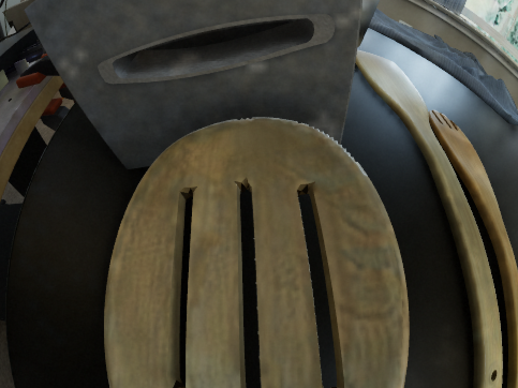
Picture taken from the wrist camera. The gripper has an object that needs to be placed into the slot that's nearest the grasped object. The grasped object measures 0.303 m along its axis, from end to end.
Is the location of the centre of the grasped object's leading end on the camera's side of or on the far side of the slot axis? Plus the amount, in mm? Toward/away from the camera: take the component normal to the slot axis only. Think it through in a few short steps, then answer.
Leading end at x=243, y=120, slot at x=206, y=51
Gap along the axis ≈ 8.4 mm
Pushed straight in, it lands at x=244, y=104
Its miss has a component of 48.2 px away from the camera
Scale that way ≈ 2.84 px/mm
Offset = 48.2 / 2.84 = 17.0 mm
Final answer: 17.0 mm to the far side

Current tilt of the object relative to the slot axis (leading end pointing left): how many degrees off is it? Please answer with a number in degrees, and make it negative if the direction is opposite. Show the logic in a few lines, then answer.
Leading end at x=243, y=120
50 mm back along its center line: x=239, y=305
If it were straight, that would be at x=244, y=306
The difference has a component of 5.6 px left
At about 5.42 px/mm, that's 5.6 / 5.42 = 1.0 mm
Its rear end leans asin(1.0 / 50) = 1° that way, so its leading end points right
Final answer: -1

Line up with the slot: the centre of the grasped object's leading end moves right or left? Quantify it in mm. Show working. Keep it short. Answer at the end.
Leading end at x=243, y=120, slot at x=206, y=51
Gap along the axis ≈ 8.4 mm
Pushed straight in, it lands at x=244, y=104
Its miss has a component of 45.3 px right
Scale that way ≈ 3.38 px/mm
Offset = 45.3 / 3.38 = 13.4 mm
Final answer: 13.4 mm left

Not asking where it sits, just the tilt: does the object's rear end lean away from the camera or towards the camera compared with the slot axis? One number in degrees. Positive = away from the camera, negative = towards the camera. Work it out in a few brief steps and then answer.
Leading end at x=243, y=120
50 mm back along its center line: x=239, y=305
If it were straight, that would be at x=244, y=306
The difference has a component of 1.1 px towards the camera
At about 0.88 px/mm, that's 1.1 / 0.88 = 1.2 mm
Its rear end leans asin(1.2 / 50) = 1° that way, so its leading end points away from the camera
Final answer: -1

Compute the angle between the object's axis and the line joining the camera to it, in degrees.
39

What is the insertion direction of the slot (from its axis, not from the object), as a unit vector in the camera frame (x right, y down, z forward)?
[-0.04, -0.84, 0.55]

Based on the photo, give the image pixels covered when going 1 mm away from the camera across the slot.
3.2

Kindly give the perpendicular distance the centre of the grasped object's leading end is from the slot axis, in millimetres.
21.6
